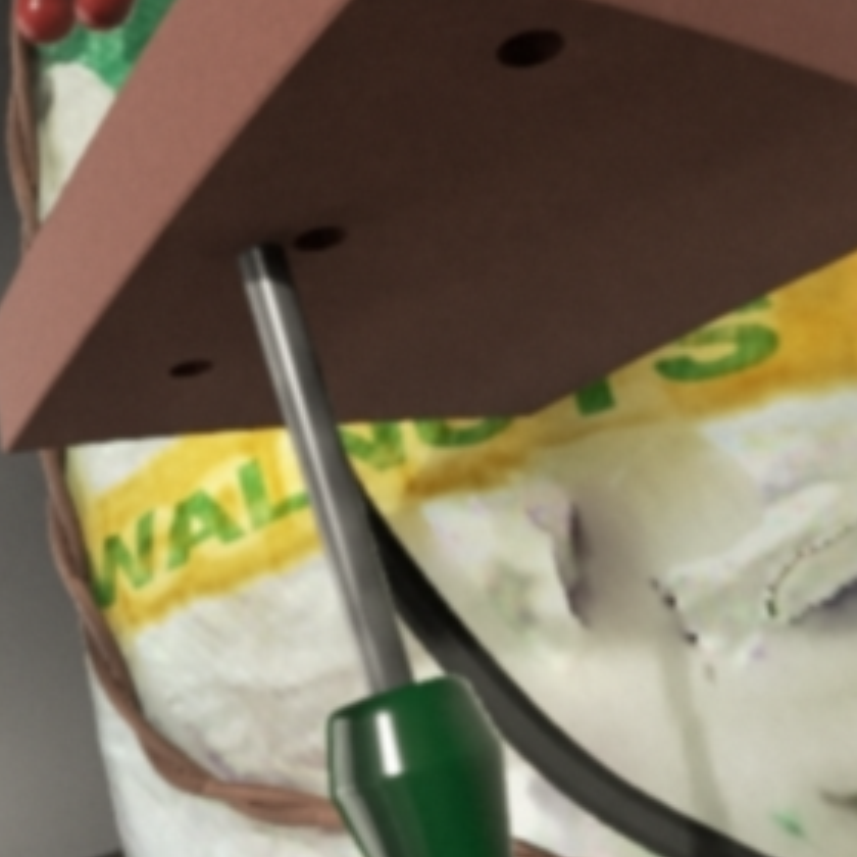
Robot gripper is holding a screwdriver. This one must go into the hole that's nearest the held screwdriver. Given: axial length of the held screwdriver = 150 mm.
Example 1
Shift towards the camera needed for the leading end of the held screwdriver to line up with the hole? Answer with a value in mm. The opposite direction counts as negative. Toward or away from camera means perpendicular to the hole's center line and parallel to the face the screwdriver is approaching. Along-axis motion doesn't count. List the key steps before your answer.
Leading end at [260, 250], hole at [320, 239]
Gap along the axis ≈ 0.5 mm
Pushed straight in, it lands at [259, 246]
Its miss has a component of 5.9 px nearer to the camera
Scale that way ≈ 3.78 px/mm
Offset = 5.9 / 3.78 = 1.6 mm
Final answer: -1.6

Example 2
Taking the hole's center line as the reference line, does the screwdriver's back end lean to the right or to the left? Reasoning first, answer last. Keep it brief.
Leading end at [260, 250]
50 mm back along its center line: [397, 703]
If it were straight, that would be at [359, 713]
The difference has a component of 38.7 px to the right
At about 10.14 px/mm, that's 38.7 / 10.14 = 3.8 mm
Its back end leans asin(3.8 / 50) = 4° that way, so its leading end points to the left
Final answer: right

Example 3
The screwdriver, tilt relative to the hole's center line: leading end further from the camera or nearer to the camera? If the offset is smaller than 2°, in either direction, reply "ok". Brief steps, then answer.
If it were straight, the screwdriver would be seen about 66° from end-on
It's seen about 65° from end-on
Its back end leans 66 - 65 = 1° nearer to the camera, so its leading end points further from the camera
Final answer: ok

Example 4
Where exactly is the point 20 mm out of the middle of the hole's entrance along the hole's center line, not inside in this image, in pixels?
[358, 410]
